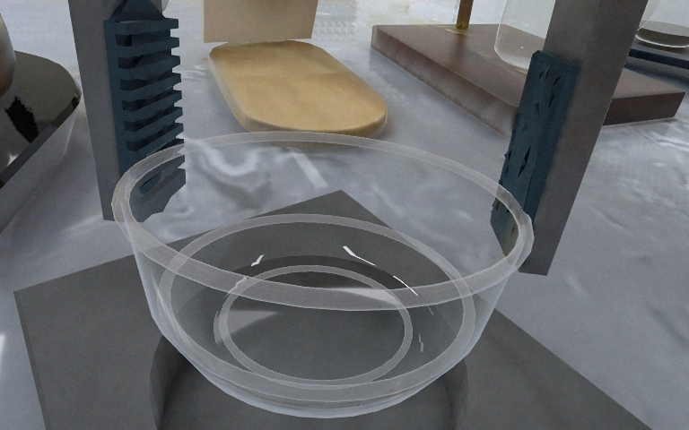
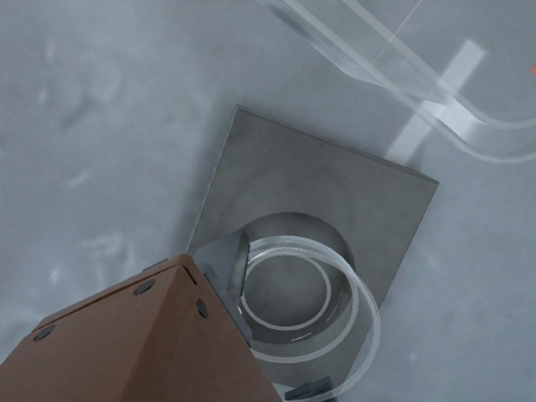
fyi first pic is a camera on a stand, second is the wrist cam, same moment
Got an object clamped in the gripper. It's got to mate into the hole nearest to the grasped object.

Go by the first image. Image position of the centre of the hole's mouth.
(313, 352)

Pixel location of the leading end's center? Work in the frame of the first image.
(316, 322)

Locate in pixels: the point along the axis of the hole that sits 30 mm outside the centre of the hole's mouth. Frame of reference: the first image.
(319, 260)

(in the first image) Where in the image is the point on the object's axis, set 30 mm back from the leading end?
(327, 209)

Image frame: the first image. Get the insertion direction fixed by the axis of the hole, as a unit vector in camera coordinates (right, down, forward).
[-0.08, 0.83, 0.56]

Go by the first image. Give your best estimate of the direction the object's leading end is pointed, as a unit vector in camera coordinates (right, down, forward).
[-0.10, 0.90, 0.41]

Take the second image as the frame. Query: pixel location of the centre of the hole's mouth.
(285, 281)

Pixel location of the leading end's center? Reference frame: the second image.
(285, 290)

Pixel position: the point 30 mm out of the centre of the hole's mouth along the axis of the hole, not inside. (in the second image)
(294, 310)

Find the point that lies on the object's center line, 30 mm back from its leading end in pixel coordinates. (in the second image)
(285, 326)

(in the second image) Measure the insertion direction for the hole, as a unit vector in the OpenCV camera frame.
[-0.11, -0.28, 0.95]

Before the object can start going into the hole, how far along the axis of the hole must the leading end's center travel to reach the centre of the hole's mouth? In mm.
9 mm

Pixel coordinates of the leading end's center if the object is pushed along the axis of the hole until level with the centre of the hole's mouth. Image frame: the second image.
(282, 281)

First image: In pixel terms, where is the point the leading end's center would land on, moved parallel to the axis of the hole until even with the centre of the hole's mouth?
(315, 348)

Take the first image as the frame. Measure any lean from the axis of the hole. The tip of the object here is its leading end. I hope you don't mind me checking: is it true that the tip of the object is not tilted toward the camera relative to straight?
No

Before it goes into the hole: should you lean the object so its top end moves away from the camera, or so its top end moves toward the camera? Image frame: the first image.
toward

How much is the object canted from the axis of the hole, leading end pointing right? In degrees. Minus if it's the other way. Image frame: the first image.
-1.2

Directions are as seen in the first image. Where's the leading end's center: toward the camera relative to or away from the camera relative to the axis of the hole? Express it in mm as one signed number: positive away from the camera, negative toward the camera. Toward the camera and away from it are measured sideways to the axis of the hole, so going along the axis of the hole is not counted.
1

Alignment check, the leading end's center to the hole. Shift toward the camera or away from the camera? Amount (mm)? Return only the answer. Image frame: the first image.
Toward, 1 mm
